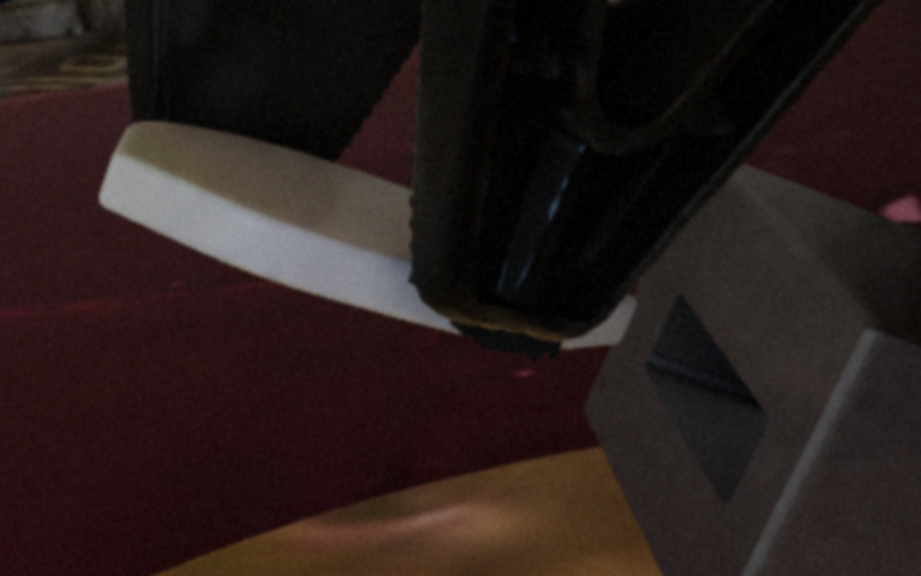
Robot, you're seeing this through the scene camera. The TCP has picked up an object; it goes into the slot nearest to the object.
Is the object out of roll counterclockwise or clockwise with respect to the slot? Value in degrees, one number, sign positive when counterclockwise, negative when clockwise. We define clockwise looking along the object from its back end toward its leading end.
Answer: +1.8
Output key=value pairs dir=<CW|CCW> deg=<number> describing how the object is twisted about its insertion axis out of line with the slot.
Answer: dir=CCW deg=1.8
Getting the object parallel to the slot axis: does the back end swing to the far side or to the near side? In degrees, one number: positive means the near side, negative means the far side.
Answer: -27.0
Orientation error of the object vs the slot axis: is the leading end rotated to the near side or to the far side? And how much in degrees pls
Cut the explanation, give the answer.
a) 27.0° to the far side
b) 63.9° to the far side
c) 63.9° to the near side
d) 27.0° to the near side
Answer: a
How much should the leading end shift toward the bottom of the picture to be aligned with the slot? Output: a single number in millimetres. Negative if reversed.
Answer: +3.7
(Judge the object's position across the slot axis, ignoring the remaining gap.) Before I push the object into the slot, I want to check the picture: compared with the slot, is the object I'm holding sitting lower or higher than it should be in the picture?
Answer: higher
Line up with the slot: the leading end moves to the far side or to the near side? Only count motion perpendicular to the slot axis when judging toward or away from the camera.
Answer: Near side
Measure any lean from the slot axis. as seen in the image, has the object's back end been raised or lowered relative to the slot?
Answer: it's been lowered.
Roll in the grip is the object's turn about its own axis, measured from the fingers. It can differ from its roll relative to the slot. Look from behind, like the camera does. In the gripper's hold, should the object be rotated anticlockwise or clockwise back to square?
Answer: It should be rotated anticlockwise by 4.6 degrees.
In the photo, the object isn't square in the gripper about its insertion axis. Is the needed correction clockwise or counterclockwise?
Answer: Counterclockwise
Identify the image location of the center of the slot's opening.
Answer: [700, 393]
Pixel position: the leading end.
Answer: [589, 295]
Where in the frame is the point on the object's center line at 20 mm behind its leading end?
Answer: [371, 239]
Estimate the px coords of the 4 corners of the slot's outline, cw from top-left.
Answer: [679, 290], [770, 420], [725, 512], [642, 370]
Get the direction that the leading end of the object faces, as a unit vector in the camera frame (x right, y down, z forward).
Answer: [0.81, 0.09, 0.58]
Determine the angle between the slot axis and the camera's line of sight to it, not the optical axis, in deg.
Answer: 71.8
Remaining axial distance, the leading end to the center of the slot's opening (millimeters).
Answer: 7.1 mm
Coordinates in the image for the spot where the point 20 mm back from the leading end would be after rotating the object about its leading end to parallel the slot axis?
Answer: [330, 201]
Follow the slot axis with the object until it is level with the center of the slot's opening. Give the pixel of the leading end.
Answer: [678, 328]
